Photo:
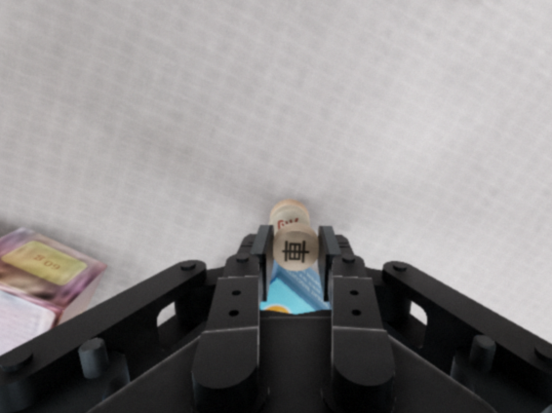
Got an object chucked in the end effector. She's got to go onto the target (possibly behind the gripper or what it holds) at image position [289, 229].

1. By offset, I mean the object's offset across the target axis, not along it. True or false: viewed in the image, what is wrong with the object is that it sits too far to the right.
True
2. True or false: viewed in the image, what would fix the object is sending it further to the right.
False
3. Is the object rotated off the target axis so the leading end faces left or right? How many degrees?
right, 1.3°
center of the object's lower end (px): x=296, y=242
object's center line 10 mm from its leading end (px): x=295, y=251
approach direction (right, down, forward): [-0.06, -0.33, 0.94]
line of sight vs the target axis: 23.5°
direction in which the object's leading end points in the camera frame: [-0.04, -0.35, 0.93]
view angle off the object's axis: 27.7°
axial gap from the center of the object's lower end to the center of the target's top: 16.6 mm
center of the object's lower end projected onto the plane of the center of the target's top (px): x=295, y=229
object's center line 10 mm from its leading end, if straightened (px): x=296, y=250
